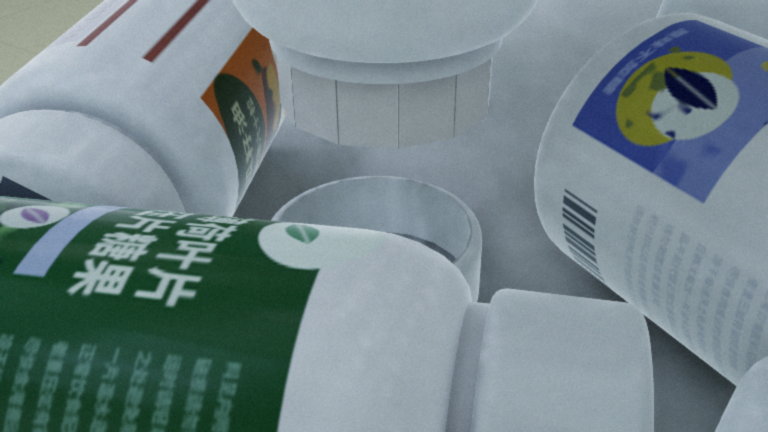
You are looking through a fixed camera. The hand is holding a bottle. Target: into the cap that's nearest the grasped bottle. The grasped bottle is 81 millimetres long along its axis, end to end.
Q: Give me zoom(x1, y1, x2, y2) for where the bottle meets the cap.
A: zoom(180, 0, 600, 420)
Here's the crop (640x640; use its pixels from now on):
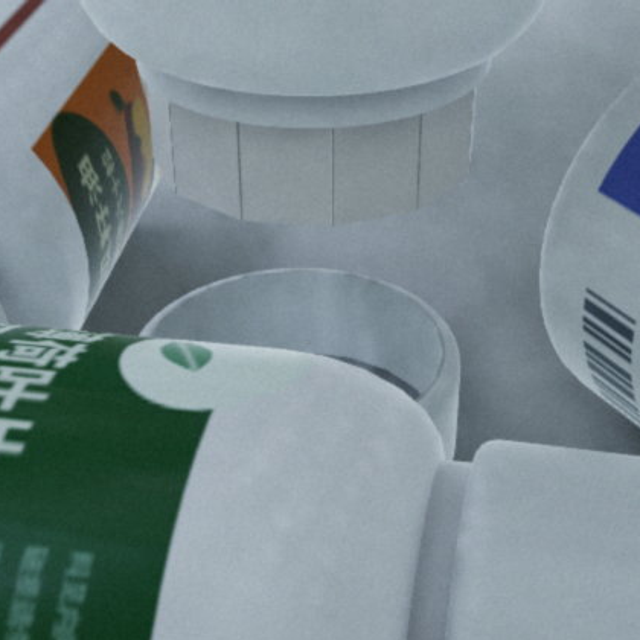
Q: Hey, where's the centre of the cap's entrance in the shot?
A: (292, 348)
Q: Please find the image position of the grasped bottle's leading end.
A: (314, 148)
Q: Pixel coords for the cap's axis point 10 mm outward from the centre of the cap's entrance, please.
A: (289, 276)
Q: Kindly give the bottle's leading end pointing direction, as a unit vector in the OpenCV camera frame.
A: [0.01, 0.83, 0.56]
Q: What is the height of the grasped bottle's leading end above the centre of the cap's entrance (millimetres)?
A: 26.8 mm
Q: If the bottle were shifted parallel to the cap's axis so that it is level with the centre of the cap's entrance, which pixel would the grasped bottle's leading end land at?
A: (321, 355)
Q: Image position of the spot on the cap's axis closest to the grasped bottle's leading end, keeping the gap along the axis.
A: (282, 143)
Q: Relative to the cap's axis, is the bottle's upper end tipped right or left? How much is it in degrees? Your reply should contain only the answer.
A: Right, 1°
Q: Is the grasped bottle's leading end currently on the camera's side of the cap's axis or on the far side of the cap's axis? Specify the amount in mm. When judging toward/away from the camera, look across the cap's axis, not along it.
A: Camera's side, 1.7 mm
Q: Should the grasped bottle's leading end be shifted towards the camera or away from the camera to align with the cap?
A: Away
